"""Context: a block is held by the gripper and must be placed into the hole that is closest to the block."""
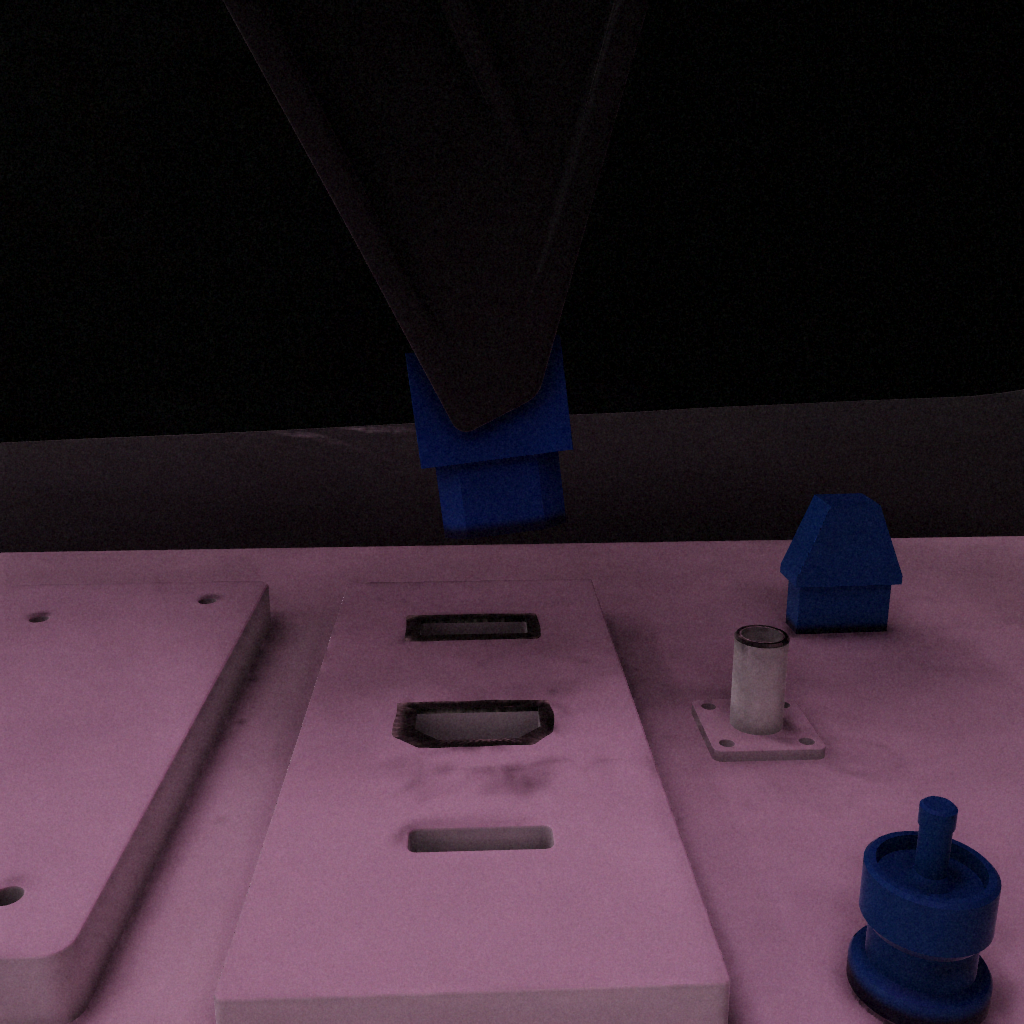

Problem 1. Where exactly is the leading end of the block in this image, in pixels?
[505, 528]
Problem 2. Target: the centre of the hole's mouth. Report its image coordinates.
[477, 723]
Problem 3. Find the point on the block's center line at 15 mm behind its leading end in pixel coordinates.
[492, 425]
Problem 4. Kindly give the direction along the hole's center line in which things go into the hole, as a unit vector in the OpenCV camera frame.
[0.00, 0.96, 0.27]
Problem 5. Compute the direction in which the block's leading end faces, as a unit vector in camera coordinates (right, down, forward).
[0.12, 0.98, 0.16]
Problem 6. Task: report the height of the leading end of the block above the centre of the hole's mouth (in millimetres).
27.6 mm
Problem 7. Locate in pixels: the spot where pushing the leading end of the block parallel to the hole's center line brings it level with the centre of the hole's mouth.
[506, 703]
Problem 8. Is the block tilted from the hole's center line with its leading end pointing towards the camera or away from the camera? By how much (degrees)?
towards, 7°
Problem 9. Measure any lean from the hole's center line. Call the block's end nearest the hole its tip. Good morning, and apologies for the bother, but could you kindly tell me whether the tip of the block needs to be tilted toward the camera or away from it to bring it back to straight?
Away
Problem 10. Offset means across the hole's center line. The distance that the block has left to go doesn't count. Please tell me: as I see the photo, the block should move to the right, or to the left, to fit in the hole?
To the left
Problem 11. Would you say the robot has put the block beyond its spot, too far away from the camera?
Yes
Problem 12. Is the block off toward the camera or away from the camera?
away from the camera
